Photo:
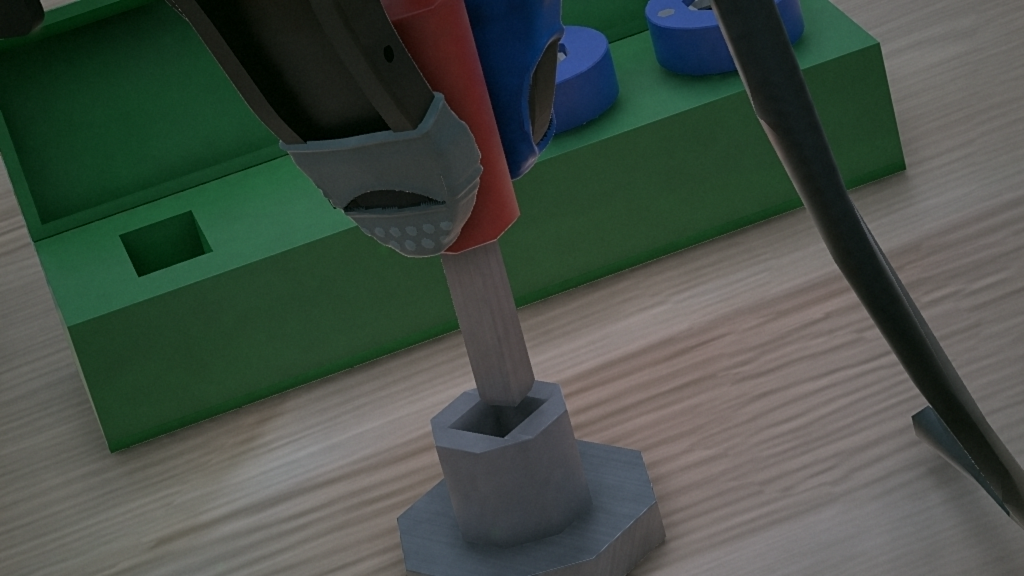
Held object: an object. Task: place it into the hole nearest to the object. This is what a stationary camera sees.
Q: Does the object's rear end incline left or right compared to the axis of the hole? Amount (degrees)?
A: 0°
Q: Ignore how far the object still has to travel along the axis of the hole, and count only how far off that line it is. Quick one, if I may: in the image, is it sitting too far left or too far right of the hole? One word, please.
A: right
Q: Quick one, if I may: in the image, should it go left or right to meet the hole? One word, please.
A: left
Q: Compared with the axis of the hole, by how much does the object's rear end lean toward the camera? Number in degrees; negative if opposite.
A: 0
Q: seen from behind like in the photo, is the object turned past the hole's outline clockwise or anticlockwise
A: anticlockwise
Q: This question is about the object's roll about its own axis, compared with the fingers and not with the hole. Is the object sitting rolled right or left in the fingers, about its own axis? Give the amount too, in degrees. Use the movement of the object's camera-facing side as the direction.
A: Right, 1°
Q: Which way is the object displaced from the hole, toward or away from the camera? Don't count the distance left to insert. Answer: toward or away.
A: away
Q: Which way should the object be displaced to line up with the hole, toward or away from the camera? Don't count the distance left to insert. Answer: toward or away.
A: toward
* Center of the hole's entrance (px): (497, 413)
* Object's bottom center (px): (510, 397)
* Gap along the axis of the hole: 0.20 cm
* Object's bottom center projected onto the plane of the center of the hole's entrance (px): (512, 407)
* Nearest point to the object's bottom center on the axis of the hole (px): (495, 404)
